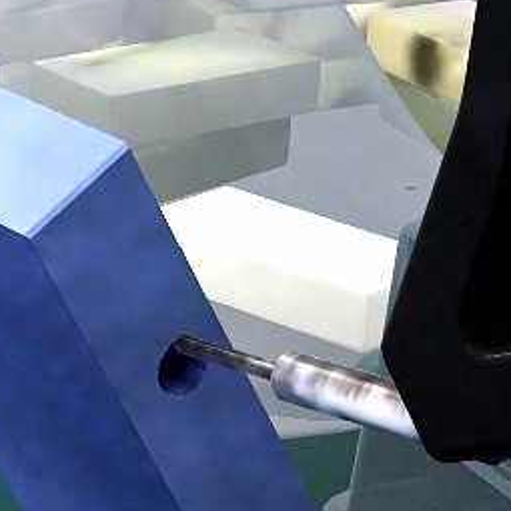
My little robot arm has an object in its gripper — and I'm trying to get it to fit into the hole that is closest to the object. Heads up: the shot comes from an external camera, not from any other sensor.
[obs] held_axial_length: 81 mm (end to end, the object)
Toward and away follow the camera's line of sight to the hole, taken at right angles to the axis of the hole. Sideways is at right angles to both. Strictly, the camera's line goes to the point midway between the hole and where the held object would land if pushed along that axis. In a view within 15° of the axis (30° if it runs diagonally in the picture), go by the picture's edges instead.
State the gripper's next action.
Swing the object's rear end 7° down in the image and 4° away from the camera, pivoting on its leading end. Move the object 2.3 mm down in the image and 5.4 mm away from the camera. Then guide it straight in.
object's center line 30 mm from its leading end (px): (358, 396)
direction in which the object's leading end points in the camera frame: [-0.54, -0.19, 0.82]
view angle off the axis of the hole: 45°
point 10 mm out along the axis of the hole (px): (238, 395)
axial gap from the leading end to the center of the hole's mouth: 3.2 mm
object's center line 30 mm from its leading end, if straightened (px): (356, 432)
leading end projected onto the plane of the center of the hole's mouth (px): (162, 334)
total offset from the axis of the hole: 5.9 mm
